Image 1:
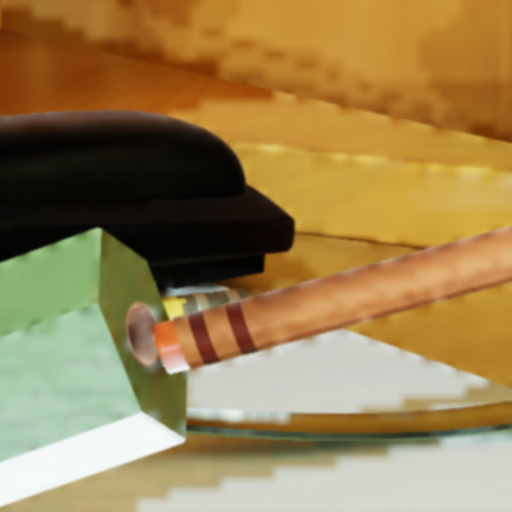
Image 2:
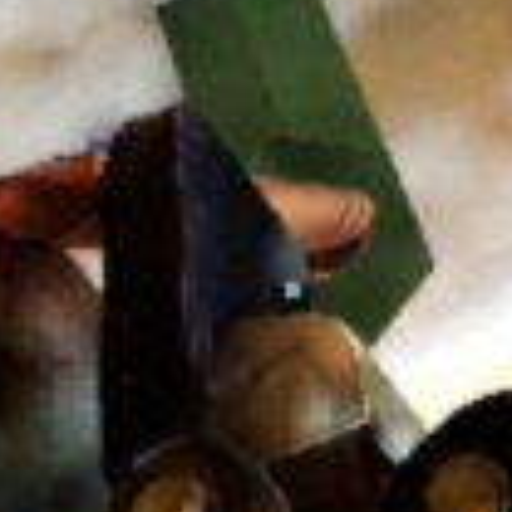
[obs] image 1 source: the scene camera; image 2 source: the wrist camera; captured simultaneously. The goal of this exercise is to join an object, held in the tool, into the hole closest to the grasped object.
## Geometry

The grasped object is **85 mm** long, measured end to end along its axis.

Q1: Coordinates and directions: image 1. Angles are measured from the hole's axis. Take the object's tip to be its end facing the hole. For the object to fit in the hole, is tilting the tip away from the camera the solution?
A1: Yes
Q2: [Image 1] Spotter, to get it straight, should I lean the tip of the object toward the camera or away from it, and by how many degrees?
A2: Away from the camera, 15°
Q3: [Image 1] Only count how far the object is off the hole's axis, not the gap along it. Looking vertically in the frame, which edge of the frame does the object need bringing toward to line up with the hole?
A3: The top edge
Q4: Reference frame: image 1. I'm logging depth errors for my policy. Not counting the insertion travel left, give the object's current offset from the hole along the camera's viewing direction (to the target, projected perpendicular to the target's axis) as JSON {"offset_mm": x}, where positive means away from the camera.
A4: {"offset_mm": -2.8}
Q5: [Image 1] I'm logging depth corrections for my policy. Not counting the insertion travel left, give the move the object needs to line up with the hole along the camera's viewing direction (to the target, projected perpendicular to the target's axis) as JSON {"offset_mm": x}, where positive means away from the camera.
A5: {"offset_mm": 2.8}
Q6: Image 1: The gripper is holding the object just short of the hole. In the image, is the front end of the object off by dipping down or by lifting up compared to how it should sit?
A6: up
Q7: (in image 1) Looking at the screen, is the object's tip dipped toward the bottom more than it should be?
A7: No
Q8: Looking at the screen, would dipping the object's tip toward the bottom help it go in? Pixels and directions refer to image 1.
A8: Yes
